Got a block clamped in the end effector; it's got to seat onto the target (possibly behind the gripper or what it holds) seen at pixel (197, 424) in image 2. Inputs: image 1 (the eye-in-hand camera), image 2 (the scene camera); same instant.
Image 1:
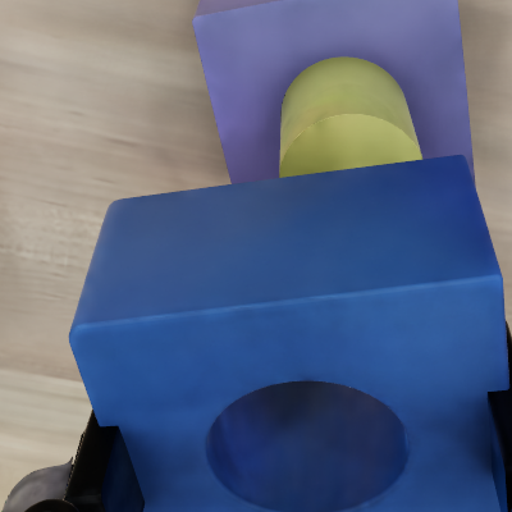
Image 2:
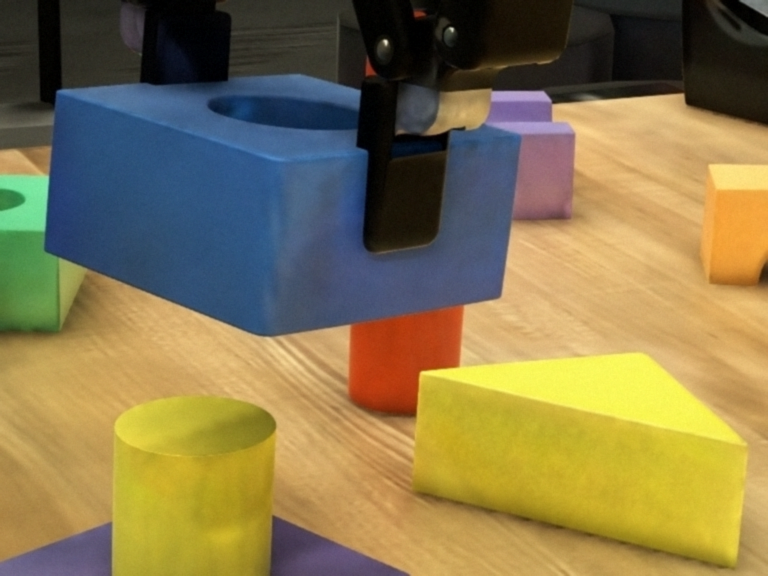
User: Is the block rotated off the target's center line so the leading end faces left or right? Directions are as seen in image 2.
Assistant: left

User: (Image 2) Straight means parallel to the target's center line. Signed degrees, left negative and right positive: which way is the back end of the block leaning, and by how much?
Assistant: +5°

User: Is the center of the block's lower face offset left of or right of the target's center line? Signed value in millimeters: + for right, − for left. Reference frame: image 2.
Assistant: 18

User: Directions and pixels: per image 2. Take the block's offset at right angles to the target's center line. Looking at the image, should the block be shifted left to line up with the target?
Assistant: Yes

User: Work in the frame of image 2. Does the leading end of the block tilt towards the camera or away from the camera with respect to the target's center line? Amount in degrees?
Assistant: towards, 3°

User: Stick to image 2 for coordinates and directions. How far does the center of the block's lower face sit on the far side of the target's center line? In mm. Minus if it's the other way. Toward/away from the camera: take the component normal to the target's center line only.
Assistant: -2
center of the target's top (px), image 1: (351, 182)
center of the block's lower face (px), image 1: (307, 314)
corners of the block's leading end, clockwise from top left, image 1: (100, 199), (466, 151), (483, 411), (183, 442)
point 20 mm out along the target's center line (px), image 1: (356, 221)
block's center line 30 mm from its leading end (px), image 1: (308, 419)
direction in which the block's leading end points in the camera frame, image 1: [0.02, -0.52, 0.86]
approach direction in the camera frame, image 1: [0.01, -0.43, 0.90]
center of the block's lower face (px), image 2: (275, 275)
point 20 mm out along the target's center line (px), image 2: (196, 343)
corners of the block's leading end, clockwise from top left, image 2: (40, 251), (284, 222), (509, 298), (264, 340)
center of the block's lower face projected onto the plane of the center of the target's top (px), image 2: (274, 427)
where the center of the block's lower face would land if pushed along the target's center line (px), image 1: (306, 228)
